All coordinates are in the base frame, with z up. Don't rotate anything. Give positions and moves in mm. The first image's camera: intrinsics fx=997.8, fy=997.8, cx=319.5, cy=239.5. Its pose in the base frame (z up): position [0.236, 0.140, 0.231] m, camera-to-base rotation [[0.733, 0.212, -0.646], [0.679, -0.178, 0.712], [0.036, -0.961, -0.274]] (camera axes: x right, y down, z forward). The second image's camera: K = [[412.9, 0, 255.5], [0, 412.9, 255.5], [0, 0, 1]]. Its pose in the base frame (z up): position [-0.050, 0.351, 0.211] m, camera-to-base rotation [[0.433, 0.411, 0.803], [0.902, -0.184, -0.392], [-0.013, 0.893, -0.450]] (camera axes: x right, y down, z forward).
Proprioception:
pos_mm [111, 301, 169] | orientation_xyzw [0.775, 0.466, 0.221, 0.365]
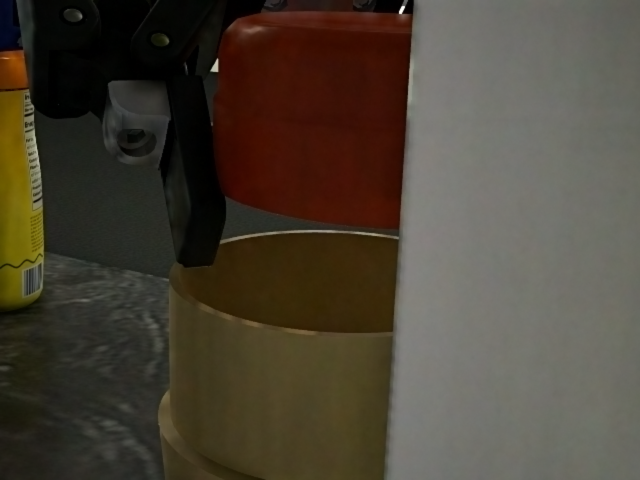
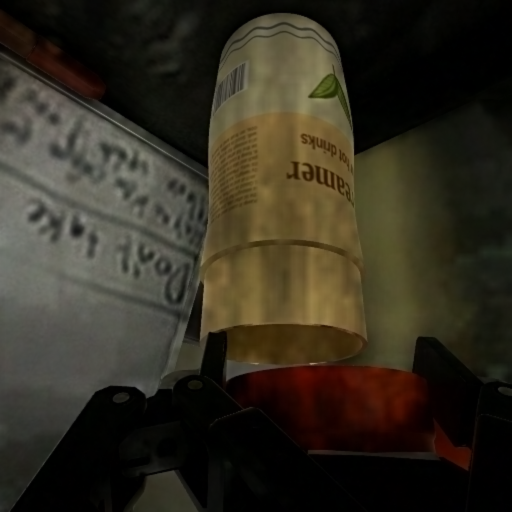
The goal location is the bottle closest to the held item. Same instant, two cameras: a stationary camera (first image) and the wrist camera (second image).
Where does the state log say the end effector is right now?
[111, 301, 169]

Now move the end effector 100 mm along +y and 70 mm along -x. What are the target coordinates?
[41, 401, 169]

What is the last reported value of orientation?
[0.775, 0.466, 0.221, 0.365]
